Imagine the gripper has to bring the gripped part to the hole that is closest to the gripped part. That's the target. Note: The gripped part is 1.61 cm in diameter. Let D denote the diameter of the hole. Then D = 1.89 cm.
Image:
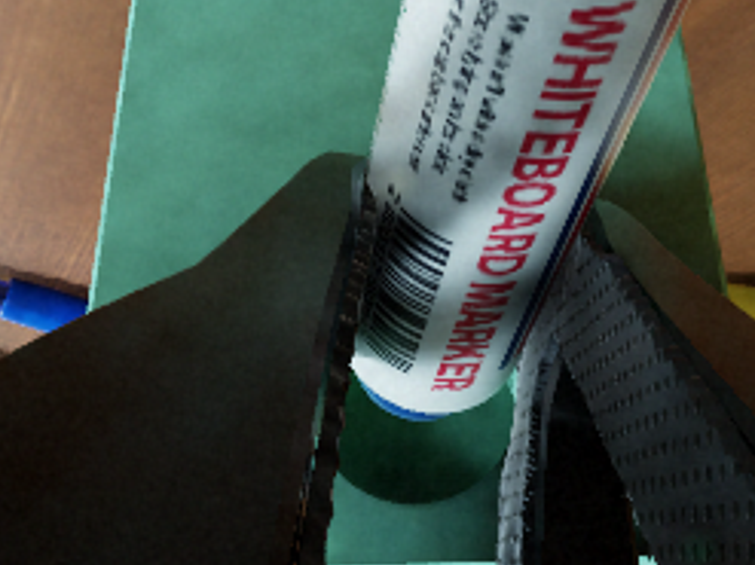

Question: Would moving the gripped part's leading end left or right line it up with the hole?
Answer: left
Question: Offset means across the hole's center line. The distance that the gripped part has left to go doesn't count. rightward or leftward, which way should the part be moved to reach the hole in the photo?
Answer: leftward
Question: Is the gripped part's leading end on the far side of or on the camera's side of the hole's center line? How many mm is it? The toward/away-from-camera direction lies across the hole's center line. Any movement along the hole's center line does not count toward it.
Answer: far side, 2.3 mm
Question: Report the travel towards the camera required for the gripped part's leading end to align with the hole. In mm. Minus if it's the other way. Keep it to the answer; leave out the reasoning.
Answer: 2.3
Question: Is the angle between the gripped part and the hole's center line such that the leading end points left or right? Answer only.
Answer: left
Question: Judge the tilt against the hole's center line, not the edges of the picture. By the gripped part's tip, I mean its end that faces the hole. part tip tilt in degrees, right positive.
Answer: -13
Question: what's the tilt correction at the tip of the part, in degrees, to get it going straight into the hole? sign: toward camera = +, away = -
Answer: -2°
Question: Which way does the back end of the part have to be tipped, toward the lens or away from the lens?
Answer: Toward the lens
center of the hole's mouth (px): (414, 393)
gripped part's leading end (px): (417, 359)
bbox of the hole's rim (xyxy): [310, 291, 520, 505]
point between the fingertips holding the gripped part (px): (448, 232)
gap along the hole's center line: 1.5 mm
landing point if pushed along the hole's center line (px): (418, 365)
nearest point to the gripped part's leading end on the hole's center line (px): (413, 387)
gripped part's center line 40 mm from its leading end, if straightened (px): (371, 152)
